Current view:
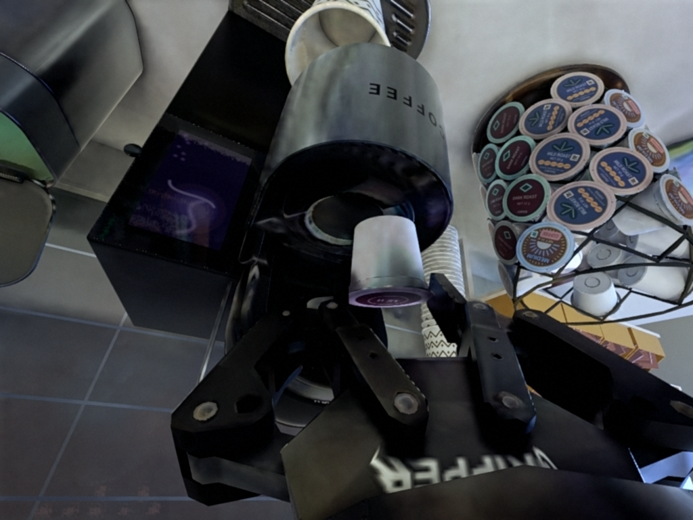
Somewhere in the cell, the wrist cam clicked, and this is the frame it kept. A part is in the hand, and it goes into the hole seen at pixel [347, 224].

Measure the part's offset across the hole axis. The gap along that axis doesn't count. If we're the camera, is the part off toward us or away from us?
toward us
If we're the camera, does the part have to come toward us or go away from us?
away from us
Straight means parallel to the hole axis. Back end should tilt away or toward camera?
toward
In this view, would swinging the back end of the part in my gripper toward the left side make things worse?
No
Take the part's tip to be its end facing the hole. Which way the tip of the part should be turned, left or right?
It should be turned to the right.
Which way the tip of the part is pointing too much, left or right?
It points too much to the left.
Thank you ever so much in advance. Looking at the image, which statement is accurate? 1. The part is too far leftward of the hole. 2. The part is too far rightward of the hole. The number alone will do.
2
